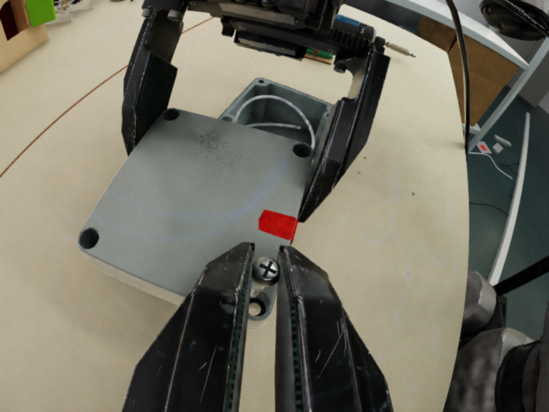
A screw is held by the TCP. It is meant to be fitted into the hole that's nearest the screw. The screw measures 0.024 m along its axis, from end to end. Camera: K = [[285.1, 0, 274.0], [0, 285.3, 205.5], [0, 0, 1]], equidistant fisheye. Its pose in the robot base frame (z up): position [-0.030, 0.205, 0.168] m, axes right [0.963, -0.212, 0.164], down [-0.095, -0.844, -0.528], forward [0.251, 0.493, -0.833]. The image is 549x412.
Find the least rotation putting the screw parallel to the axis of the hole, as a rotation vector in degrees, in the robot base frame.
[-2, -4, 0]

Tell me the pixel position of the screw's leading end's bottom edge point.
(251, 299)

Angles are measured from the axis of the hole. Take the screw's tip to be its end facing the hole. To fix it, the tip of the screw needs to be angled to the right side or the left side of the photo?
It needs to be angled to the right side.

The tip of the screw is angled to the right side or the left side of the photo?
It is angled to the left side.

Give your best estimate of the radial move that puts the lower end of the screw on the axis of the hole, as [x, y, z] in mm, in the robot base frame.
[1.1, -3.3, 0.0]

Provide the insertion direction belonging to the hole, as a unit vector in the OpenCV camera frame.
[-0.16, 0.53, 0.83]

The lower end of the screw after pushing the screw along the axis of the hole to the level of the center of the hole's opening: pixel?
(250, 293)

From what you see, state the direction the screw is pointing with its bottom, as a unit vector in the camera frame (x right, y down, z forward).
[-0.23, 0.50, 0.83]

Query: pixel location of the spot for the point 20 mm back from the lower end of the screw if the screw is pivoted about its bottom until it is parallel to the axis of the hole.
(258, 271)

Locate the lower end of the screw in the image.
(251, 292)

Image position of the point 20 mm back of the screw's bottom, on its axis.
(264, 273)

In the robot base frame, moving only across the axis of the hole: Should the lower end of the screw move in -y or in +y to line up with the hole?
-y

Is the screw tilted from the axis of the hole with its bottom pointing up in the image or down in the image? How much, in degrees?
Up, 1°

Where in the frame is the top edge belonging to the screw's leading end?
(251, 285)

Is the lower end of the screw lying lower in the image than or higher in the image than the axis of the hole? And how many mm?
Higher, 3.0 mm

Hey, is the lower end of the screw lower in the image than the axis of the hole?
No
